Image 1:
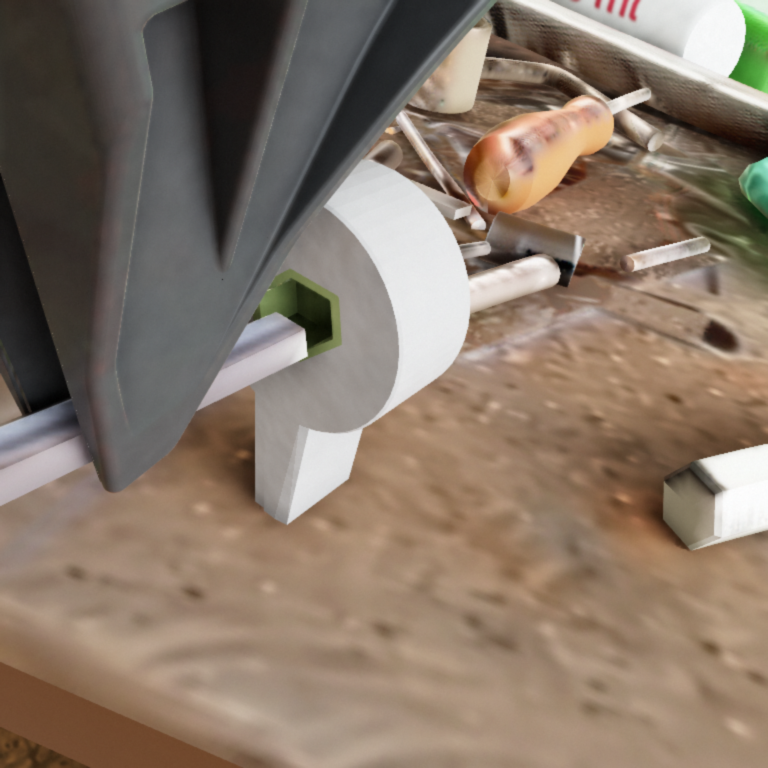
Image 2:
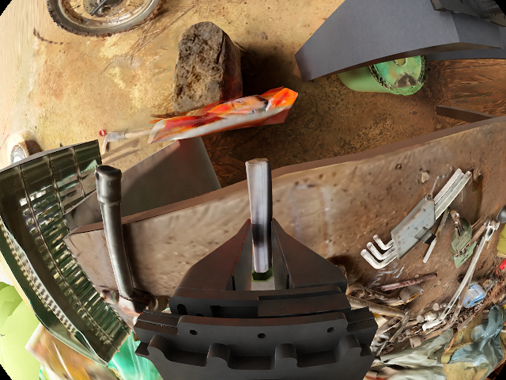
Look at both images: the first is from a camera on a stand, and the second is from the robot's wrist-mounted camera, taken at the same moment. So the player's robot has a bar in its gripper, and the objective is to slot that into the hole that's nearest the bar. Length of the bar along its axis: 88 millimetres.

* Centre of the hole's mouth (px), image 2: (263, 273)
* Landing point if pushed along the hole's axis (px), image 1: (292, 332)
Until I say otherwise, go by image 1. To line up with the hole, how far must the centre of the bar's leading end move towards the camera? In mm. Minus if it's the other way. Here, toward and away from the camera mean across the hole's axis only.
+2.5
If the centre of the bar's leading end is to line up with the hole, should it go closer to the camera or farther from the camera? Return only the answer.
Closer
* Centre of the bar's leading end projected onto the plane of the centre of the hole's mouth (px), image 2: (263, 270)
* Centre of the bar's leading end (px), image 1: (282, 337)
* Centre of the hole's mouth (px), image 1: (295, 316)
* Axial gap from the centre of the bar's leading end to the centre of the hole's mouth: 2.8 mm
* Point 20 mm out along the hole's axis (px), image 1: (213, 357)
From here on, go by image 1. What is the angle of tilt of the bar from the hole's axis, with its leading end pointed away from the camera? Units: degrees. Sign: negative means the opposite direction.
+3
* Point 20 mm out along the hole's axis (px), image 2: (262, 255)
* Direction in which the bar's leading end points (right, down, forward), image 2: [0.06, 0.88, 0.46]
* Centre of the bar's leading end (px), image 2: (263, 268)
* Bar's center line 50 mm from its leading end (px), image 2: (260, 217)
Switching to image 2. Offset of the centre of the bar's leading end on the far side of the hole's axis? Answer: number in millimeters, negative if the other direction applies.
+3.4
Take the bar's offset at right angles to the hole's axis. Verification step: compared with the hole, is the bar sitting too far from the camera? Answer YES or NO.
YES
